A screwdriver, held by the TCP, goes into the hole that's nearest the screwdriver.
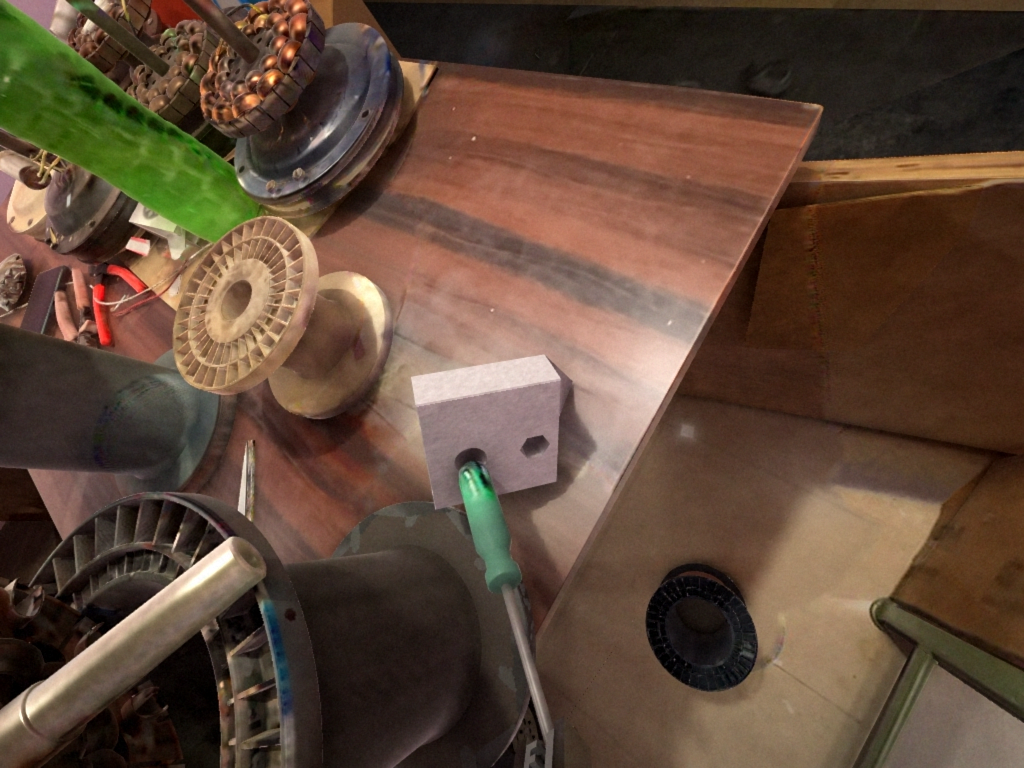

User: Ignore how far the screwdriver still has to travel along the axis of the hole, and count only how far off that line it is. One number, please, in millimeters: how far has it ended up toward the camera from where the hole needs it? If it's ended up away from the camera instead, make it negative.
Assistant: -3.0 mm
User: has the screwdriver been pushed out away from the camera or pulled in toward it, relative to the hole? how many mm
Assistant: pushed out away from the camera, 3.0 mm
